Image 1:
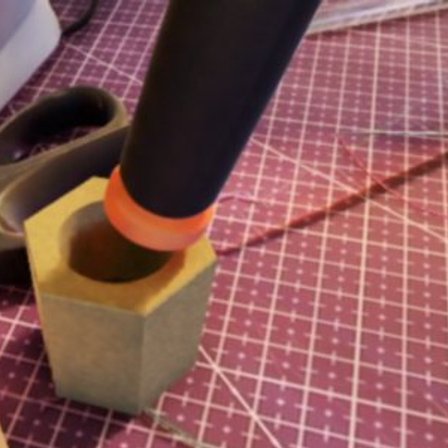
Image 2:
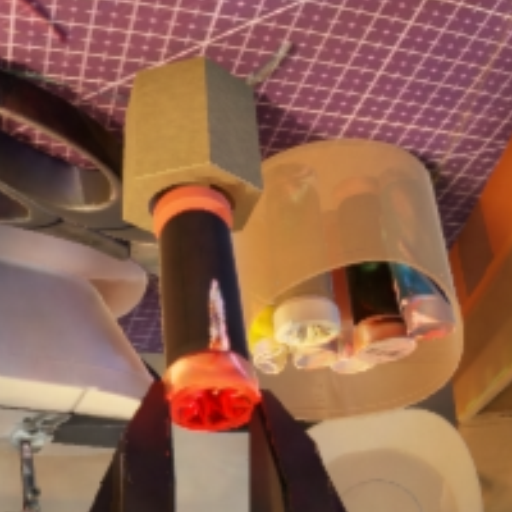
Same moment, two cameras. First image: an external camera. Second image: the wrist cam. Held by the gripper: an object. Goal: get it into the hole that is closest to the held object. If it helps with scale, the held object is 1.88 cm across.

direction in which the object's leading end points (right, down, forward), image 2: [-0.11, -0.69, 0.72]
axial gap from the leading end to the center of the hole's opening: 6.7 mm
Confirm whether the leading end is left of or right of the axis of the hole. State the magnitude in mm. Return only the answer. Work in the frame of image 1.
right, 6.8 mm
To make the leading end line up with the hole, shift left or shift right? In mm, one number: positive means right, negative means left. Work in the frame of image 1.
-6.8
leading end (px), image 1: [155, 210]
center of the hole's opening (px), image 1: [116, 238]
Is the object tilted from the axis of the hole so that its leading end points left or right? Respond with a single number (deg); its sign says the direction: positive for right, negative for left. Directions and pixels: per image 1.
-14
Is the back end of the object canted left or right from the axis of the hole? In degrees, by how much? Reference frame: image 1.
right, 14°
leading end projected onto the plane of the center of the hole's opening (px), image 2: [191, 191]
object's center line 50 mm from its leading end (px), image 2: [210, 388]
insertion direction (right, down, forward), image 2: [-0.07, -0.84, 0.53]
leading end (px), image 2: [192, 214]
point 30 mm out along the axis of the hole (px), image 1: [116, 83]
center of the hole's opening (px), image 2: [191, 206]
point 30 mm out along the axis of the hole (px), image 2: [196, 314]
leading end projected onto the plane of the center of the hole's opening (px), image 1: [153, 238]
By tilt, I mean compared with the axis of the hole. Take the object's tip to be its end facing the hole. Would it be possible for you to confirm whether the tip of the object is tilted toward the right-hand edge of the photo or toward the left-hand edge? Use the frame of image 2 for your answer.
It is tilted toward the left-hand edge.
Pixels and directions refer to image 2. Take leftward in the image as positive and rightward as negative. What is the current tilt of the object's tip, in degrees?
2°
